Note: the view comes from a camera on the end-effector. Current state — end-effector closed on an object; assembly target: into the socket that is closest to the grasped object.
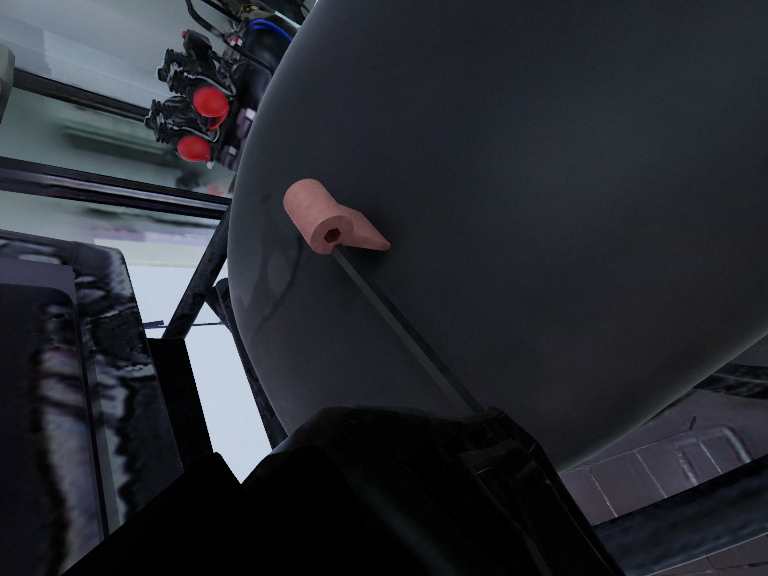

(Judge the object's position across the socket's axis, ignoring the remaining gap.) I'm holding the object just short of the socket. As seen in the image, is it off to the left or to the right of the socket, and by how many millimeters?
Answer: To the left, 1.5 mm
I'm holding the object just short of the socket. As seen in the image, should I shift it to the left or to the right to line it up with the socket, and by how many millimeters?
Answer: To the right, 1.5 mm
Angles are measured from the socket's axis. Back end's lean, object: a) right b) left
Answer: a
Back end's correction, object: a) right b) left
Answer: b
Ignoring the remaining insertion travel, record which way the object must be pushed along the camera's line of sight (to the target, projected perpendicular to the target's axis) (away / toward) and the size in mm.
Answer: Toward, 2.4 mm
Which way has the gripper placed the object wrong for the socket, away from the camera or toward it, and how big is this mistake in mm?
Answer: Away from the camera, 2.4 mm.
